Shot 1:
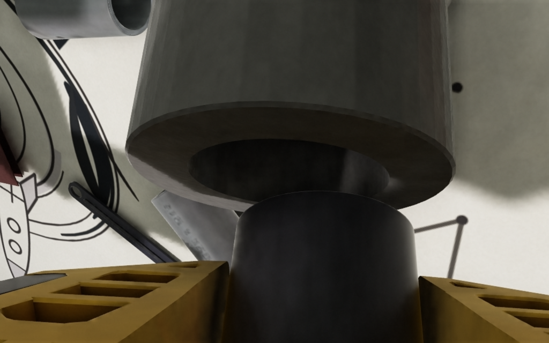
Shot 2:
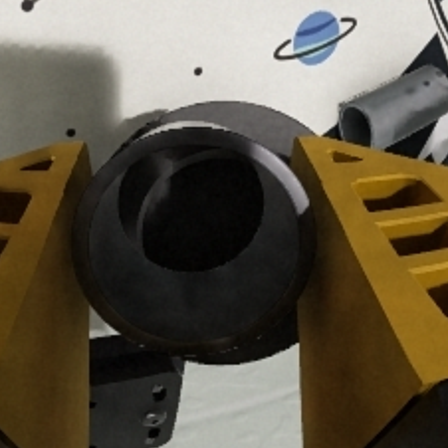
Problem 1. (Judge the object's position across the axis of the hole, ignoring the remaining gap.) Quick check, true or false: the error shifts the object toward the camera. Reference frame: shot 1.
False

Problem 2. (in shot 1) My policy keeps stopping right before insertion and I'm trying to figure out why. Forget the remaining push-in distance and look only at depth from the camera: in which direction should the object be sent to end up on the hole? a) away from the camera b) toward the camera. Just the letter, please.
b

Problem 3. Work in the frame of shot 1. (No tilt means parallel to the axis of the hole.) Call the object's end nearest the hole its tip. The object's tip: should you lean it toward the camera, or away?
toward

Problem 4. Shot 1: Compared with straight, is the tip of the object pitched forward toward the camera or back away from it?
The tip is pitched back away from the camera.

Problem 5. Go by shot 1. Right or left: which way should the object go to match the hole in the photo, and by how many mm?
Left, 7.6 mm

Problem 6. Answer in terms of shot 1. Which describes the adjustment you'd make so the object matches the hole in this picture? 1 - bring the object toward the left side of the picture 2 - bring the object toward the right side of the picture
1

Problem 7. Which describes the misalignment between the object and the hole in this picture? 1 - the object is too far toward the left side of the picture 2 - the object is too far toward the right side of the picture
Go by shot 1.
2
